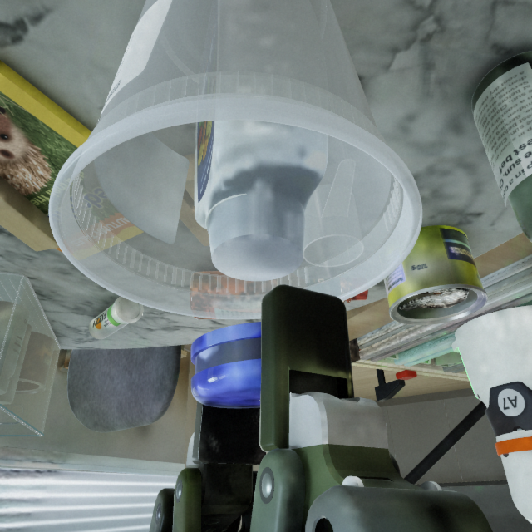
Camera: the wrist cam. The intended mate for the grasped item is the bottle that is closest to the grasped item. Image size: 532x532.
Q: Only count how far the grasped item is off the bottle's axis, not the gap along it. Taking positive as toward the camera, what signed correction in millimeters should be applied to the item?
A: -3 mm

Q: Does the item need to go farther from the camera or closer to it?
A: Farther from the camera, by 3 mm.

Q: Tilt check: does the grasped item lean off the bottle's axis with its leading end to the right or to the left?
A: left

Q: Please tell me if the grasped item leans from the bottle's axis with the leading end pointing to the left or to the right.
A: left

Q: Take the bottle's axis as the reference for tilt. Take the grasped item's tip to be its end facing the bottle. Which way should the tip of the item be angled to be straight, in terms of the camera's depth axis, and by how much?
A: Away from the camera, 3°

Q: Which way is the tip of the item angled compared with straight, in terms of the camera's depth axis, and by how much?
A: Toward the camera, 3°

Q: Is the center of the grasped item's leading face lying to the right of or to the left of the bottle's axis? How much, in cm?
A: 0.0 cm

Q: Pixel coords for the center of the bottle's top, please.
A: (257, 260)

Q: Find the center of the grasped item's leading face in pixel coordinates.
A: (260, 344)

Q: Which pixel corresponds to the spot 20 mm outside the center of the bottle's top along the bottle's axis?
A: (259, 315)

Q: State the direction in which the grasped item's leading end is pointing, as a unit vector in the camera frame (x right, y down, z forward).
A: [-0.08, -0.89, 0.45]

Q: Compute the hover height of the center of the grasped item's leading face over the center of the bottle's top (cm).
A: 3.0

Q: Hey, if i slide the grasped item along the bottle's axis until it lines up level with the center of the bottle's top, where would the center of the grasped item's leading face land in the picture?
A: (258, 255)

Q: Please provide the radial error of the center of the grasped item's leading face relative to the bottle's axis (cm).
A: 0.3
